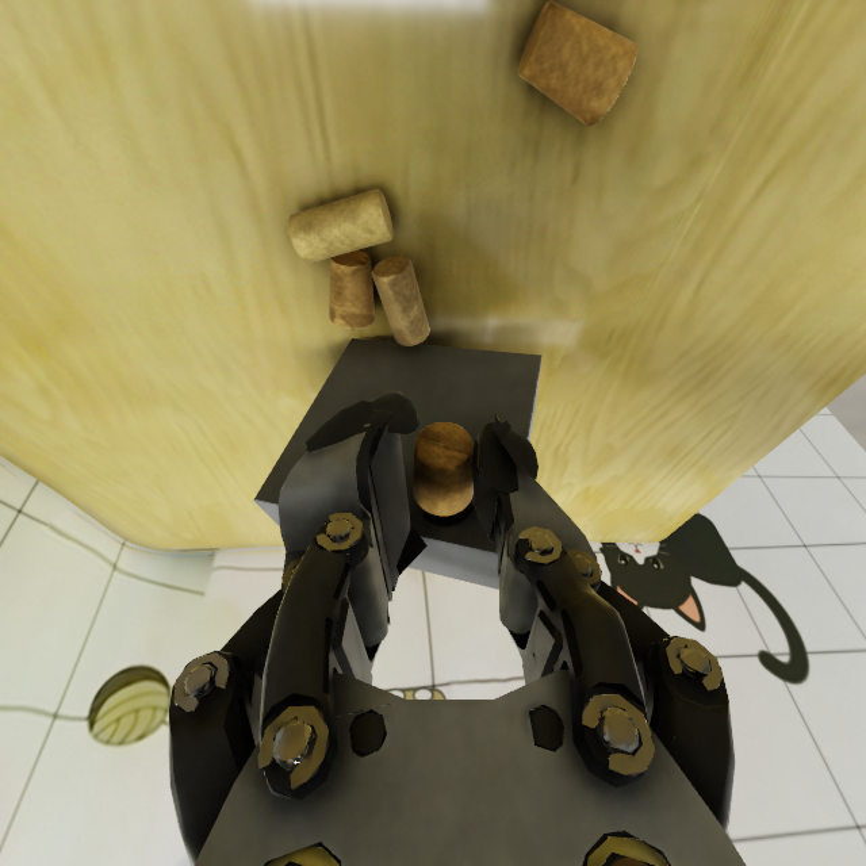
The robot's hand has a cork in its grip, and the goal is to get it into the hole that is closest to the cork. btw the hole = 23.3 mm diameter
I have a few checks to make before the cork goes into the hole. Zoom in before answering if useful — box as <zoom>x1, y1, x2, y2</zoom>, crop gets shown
<zoom>350, 370, 530, 550</zoom>
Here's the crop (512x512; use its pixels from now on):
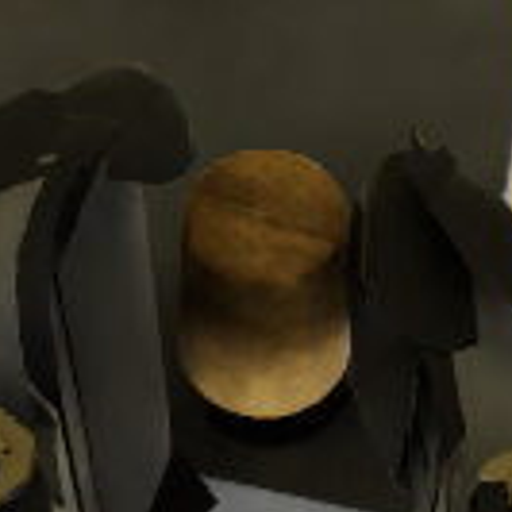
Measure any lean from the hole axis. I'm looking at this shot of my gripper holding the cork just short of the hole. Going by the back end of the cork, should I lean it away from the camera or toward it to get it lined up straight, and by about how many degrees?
Away from the camera, 5.6°
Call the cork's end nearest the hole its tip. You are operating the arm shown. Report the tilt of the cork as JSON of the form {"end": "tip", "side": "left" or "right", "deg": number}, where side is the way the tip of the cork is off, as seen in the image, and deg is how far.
{"end": "tip", "side": "left", "deg": 5.0}
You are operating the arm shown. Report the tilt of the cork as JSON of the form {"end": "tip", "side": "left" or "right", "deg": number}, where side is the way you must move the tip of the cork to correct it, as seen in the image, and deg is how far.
{"end": "tip", "side": "right", "deg": 5.0}
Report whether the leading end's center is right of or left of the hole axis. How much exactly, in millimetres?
left, 0.2 mm
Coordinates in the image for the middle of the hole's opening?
(271, 365)
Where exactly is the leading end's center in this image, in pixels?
(264, 337)
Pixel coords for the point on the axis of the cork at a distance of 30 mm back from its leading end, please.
(265, 216)
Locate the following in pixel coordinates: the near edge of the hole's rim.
(287, 445)
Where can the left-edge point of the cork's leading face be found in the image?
(178, 350)
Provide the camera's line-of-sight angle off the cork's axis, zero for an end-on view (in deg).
25.4 deg
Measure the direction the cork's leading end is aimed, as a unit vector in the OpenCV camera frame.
[0.02, 0.55, 0.84]
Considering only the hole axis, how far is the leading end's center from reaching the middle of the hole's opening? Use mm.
7.9 mm
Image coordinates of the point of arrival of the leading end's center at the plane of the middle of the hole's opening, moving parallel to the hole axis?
(269, 366)
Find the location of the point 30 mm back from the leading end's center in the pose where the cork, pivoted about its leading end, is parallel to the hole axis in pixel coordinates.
(237, 198)
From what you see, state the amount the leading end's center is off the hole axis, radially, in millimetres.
0.2 mm
